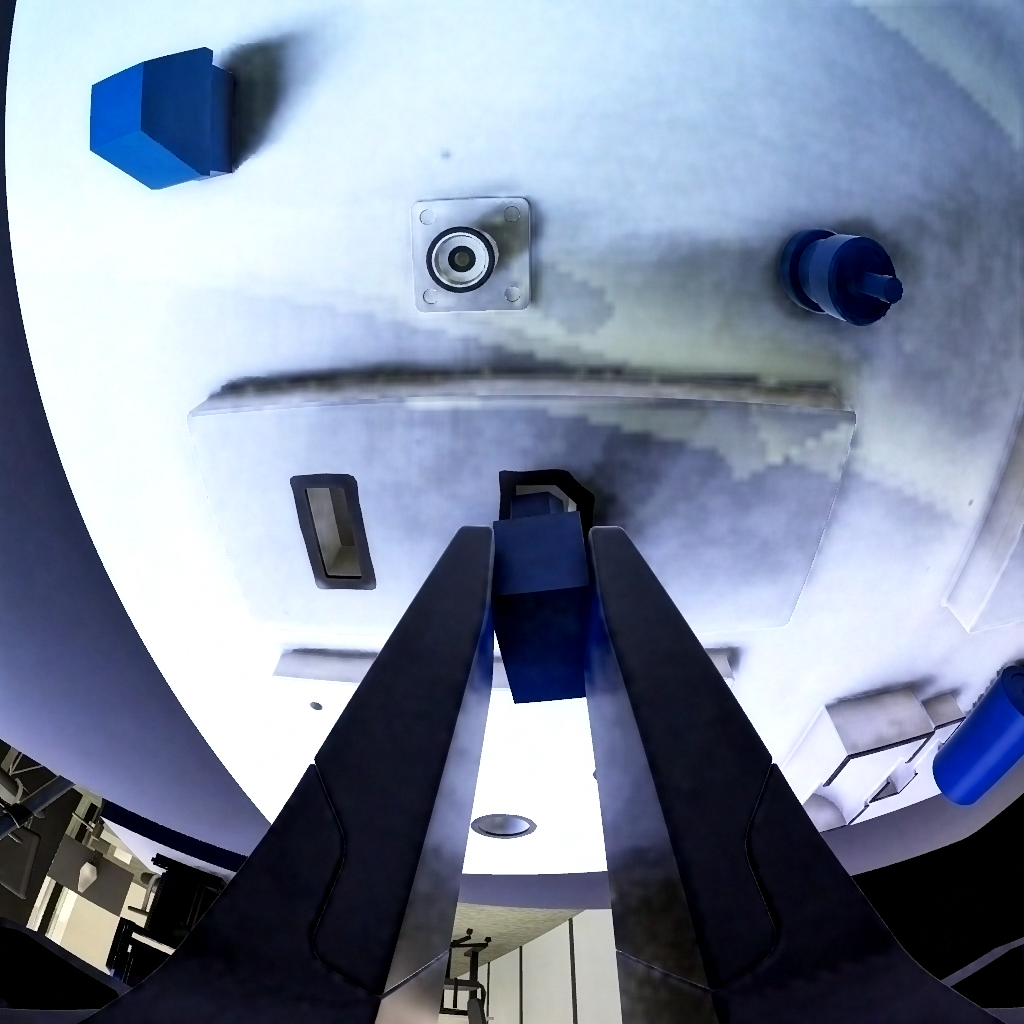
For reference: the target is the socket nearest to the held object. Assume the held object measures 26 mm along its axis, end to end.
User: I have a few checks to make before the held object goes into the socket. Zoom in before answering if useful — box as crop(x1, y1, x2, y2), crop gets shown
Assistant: crop(430, 410, 680, 660)
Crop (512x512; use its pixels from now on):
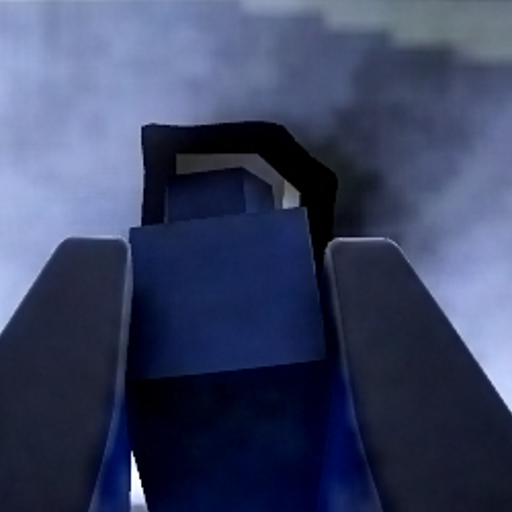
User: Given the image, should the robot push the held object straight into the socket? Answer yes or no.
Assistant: Yes. It's lined up and straight, so slide it straight in.
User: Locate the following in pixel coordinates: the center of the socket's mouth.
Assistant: x=236, y=253
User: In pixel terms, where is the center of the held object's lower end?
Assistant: x=231, y=256
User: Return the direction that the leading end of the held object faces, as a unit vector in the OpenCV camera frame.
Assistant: [0.02, -0.54, 0.84]
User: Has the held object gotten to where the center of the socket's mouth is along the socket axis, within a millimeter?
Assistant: yes
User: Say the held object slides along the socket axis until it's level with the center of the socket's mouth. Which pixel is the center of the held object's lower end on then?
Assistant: x=230, y=251
